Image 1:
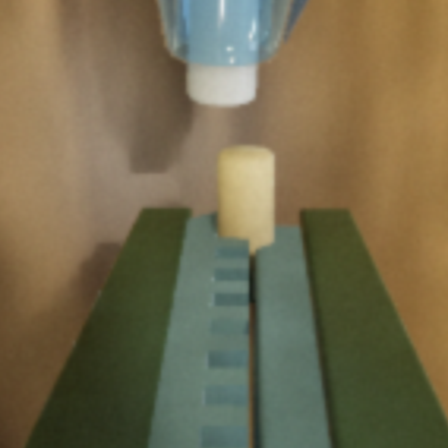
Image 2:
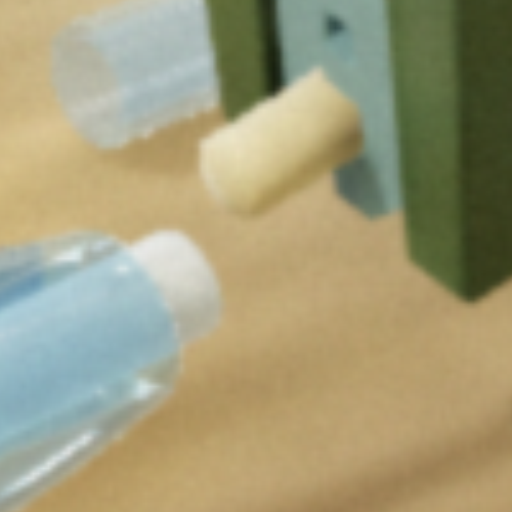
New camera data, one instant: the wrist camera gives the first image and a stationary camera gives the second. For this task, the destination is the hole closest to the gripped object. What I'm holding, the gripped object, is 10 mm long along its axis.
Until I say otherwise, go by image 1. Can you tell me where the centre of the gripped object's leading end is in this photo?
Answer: (245, 151)
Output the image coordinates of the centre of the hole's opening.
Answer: (221, 95)
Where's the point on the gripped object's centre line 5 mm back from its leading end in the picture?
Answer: (245, 228)
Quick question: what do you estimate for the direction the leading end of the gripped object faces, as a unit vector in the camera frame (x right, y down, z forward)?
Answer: [0.01, -0.94, -0.34]
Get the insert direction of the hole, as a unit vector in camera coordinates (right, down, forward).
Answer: [0.04, -0.90, -0.43]
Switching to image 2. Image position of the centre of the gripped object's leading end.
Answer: (224, 183)
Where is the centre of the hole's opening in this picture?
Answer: (188, 280)
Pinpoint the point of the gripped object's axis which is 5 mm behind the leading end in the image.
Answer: (329, 117)
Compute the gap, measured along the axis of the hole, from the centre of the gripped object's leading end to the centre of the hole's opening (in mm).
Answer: 2.9 mm
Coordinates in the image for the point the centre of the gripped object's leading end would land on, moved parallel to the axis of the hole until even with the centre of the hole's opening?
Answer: (161, 214)
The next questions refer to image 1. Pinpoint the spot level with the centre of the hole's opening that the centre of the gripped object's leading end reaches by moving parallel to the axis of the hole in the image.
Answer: (247, 106)
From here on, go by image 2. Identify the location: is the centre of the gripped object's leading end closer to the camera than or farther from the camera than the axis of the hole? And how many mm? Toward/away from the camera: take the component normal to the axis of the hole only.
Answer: Closer, 0.5 mm
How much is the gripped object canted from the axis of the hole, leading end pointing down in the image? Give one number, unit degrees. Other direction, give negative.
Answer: 5.0
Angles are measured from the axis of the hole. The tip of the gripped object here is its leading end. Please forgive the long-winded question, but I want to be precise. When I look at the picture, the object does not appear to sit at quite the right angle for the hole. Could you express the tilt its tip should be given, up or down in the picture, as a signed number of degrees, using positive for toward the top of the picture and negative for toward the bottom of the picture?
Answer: +5.0°
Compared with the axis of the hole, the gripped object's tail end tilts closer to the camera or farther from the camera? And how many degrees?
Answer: Closer, 3.5°
